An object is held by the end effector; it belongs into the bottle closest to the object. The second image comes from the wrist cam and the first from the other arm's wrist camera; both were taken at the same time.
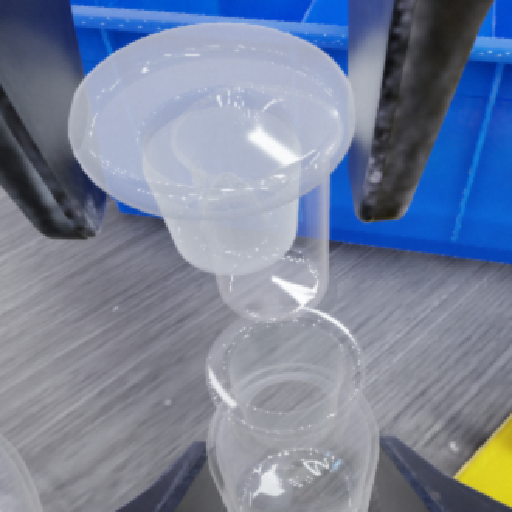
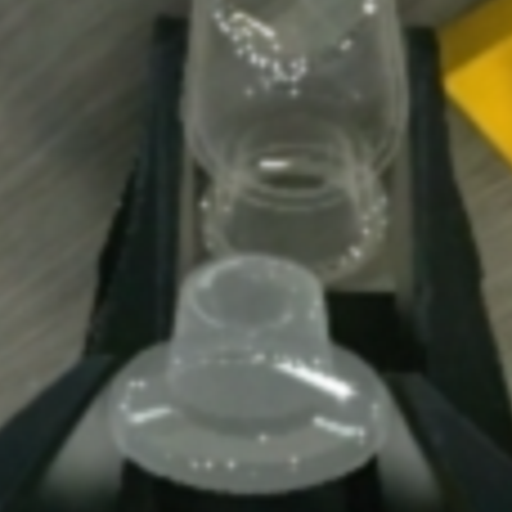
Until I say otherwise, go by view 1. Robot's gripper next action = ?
Swing the object's tail end 5° away from the camera, pivoting on its leading end. Move the object 5.7 mm right and 10.6 mm towards the camera. Then guide it straight in.
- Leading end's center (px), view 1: [235, 228]
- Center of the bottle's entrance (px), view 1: [285, 362]
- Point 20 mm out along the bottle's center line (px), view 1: [277, 291]
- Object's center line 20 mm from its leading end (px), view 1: [215, 115]
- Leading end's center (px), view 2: [252, 297]
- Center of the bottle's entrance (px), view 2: [294, 227]
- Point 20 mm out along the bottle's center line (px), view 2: [294, 313]
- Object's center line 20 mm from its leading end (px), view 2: [249, 415]
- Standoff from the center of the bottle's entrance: 25.7 mm
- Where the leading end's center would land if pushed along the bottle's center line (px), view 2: [256, 183]
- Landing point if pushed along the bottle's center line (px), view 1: [252, 327]
